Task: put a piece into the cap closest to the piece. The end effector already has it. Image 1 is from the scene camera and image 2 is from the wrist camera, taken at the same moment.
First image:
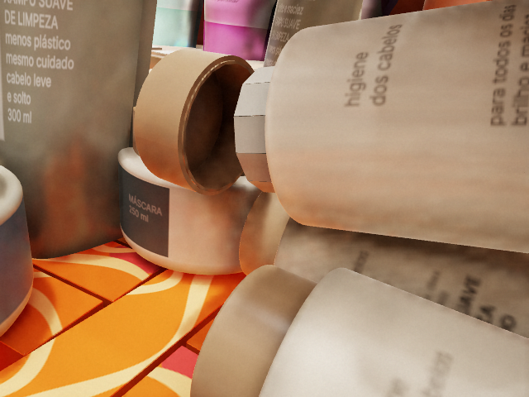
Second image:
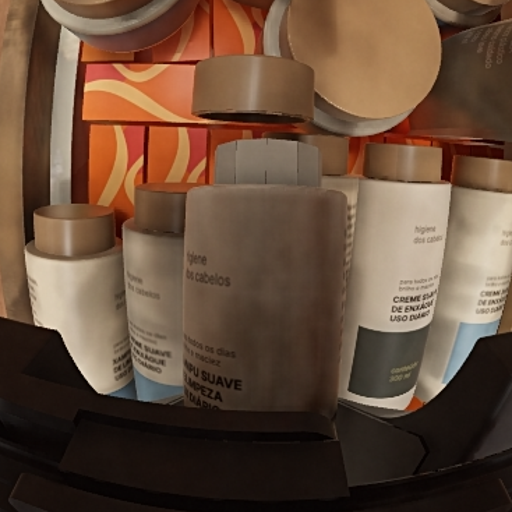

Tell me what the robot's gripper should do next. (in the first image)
Swing the piece's back end 12° down in the image and 4° away from the camera, pivoting on its leading end. Shift the piece 0.003 m down in the image and 0.006 m towards the camera. Then guide it straight in.
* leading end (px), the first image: (269, 130)
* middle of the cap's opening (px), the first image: (227, 128)
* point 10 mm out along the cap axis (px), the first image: (252, 135)
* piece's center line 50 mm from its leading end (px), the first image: (432, 129)
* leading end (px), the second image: (268, 152)
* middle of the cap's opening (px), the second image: (252, 118)
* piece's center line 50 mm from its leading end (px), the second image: (264, 288)
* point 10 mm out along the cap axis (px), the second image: (251, 145)
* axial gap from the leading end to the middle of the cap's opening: 0.012 m
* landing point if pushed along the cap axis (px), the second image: (269, 119)
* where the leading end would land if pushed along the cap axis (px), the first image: (238, 122)
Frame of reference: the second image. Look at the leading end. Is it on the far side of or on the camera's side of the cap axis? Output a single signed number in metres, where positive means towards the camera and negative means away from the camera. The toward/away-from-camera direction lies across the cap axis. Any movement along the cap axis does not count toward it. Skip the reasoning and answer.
0.000
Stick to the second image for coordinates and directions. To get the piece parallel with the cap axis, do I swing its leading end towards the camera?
yes
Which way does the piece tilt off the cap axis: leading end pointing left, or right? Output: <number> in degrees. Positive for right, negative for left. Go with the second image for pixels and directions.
-1
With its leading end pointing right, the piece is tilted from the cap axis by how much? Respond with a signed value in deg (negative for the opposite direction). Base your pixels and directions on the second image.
-1
